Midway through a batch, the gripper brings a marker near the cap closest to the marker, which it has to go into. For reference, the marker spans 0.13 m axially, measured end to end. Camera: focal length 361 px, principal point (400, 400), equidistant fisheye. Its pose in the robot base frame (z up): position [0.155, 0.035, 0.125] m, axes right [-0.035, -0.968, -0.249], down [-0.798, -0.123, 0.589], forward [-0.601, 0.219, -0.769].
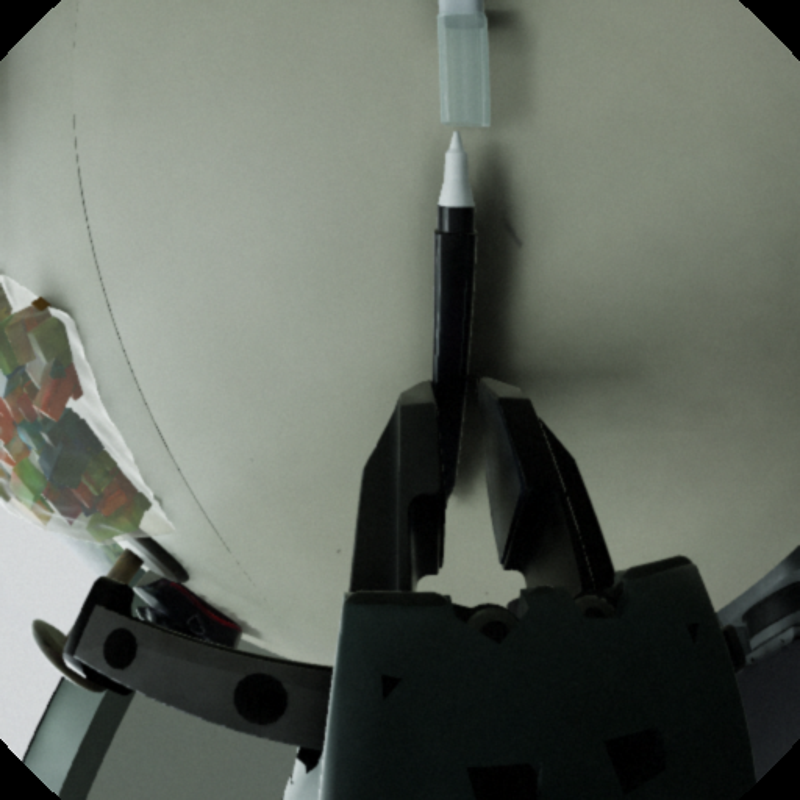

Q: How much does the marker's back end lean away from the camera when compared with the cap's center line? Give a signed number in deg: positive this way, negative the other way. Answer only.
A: -0.1
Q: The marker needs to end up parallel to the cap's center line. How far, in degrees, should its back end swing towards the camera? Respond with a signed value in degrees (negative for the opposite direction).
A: -0.1
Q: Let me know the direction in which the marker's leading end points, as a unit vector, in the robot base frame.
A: [1.00, 0.00, 0.01]
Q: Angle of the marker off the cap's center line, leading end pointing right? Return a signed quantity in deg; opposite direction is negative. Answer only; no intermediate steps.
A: 0.3
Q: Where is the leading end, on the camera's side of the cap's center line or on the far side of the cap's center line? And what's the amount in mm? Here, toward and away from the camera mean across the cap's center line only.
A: Can't tell exactly from this view: somewhere between 12 mm to the camera's side and 3 mm to the far side. I'd look again from closer, or from another side.
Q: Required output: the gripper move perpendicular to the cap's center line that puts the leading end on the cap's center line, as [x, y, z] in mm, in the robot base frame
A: [0.0, -1.9, -1.9]
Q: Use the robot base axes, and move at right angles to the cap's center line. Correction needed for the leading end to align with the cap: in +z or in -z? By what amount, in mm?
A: Unclear from this view: probably between 4 mm -z and 7 mm +z. A closer look or another angle would help.
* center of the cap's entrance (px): (466, 124)
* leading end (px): (456, 130)
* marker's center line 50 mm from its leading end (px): (452, 332)
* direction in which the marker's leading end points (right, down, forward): [-0.03, -0.79, -0.61]
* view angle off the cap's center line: 83.7°
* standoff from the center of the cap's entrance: 2 mm
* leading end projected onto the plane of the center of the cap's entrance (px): (456, 123)
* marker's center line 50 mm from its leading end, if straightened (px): (453, 332)
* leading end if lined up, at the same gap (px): (466, 131)
